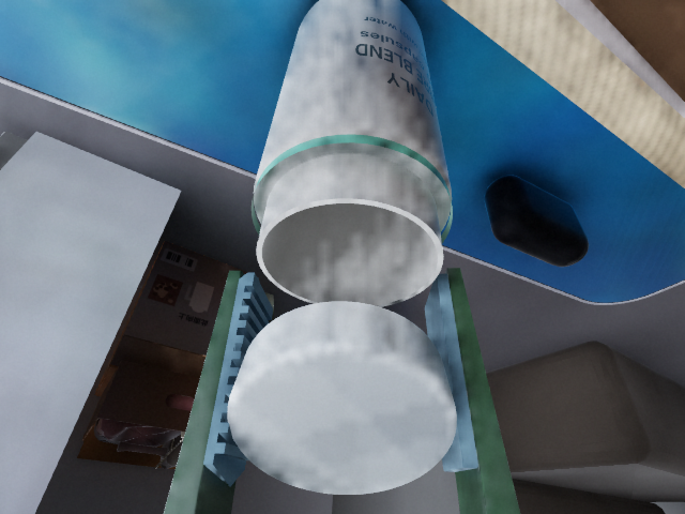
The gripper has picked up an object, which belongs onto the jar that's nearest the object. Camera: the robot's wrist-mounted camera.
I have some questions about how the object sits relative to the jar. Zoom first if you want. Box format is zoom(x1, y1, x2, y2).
zoom(100, 94, 520, 514)
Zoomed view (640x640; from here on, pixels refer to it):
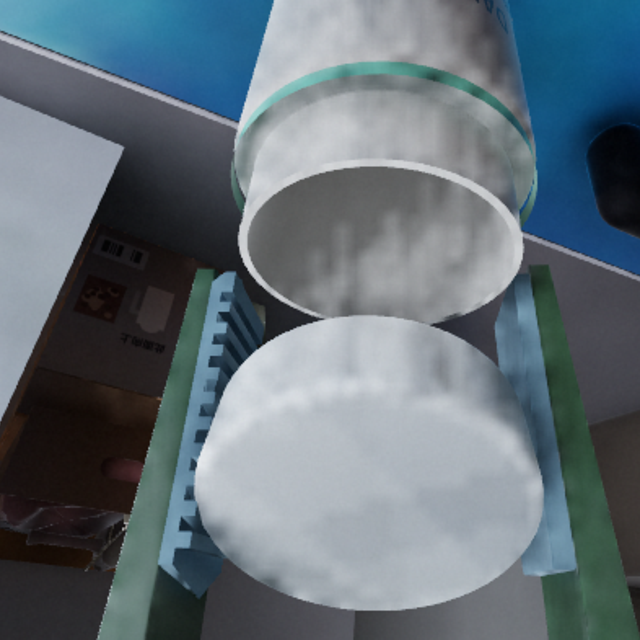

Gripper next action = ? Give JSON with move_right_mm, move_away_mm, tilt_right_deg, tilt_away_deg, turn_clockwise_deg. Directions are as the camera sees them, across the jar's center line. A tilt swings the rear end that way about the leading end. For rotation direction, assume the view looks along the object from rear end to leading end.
{"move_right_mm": 0.1, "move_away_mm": -23.9, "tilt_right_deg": 0, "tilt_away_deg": 24, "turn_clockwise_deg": 0}

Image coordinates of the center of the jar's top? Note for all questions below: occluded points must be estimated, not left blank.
[379, 260]

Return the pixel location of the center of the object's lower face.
[370, 433]

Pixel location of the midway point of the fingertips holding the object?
[372, 301]

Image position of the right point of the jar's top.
[521, 267]

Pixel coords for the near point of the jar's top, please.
[384, 157]

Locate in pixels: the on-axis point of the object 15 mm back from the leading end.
[367, 514]

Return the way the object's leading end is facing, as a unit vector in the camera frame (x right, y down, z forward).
[0.04, -0.49, 0.87]

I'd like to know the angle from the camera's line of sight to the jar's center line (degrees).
54.7 deg

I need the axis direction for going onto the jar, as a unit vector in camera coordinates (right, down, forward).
[0.05, -0.80, 0.60]

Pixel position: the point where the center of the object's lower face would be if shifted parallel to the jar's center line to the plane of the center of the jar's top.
[375, 334]
